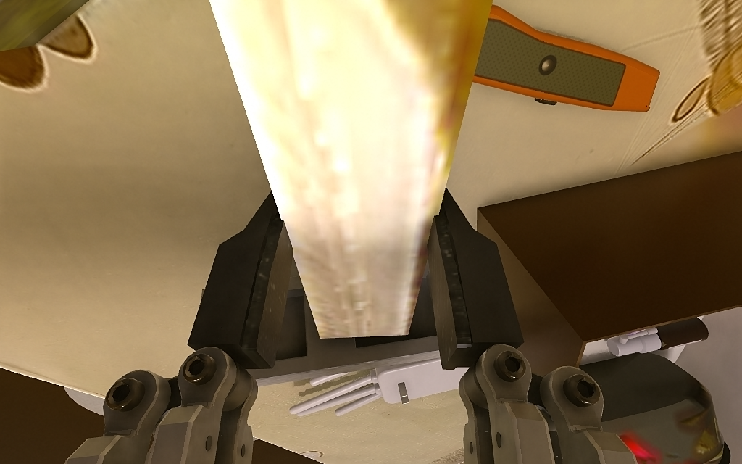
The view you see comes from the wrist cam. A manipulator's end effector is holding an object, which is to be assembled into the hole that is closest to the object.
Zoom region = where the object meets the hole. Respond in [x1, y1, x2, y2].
[140, 44, 560, 464]
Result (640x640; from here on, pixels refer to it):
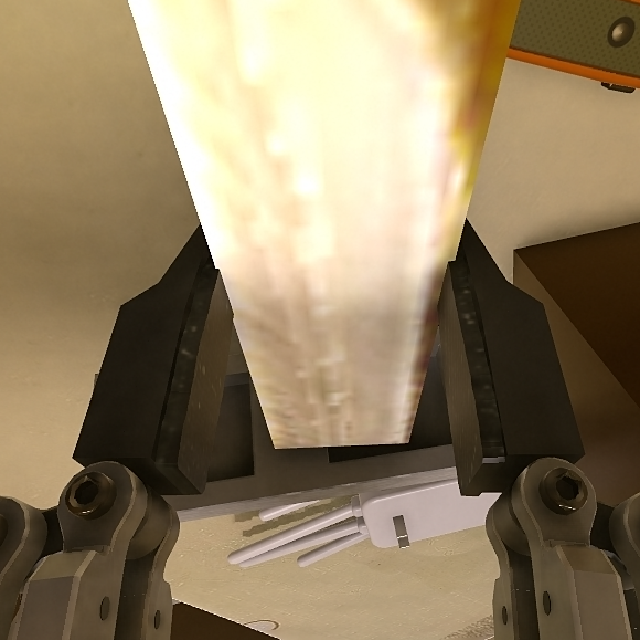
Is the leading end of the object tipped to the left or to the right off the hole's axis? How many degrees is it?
0 deg
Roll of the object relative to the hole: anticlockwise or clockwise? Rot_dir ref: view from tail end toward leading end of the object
Clockwise
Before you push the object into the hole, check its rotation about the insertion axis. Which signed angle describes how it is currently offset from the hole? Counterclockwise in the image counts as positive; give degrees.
-6°
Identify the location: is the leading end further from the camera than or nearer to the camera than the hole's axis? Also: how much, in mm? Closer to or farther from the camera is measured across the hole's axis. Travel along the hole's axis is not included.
1.4 mm nearer
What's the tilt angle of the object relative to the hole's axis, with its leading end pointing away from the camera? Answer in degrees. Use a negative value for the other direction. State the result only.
-8
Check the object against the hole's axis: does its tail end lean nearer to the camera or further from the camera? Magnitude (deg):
8 deg further
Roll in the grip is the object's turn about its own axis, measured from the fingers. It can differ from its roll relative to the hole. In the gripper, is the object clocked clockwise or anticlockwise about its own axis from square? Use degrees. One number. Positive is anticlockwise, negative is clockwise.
+2
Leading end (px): (340,398)
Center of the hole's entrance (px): (387,400)
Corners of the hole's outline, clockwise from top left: (316,362), (439,344), (464,442), (328,463)
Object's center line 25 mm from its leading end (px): (339,365)
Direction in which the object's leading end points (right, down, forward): [0.00, 0.61, 0.79]
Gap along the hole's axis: 3.8 mm
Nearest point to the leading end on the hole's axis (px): (387,397)
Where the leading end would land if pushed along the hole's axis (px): (340,401)
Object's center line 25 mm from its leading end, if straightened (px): (338,375)
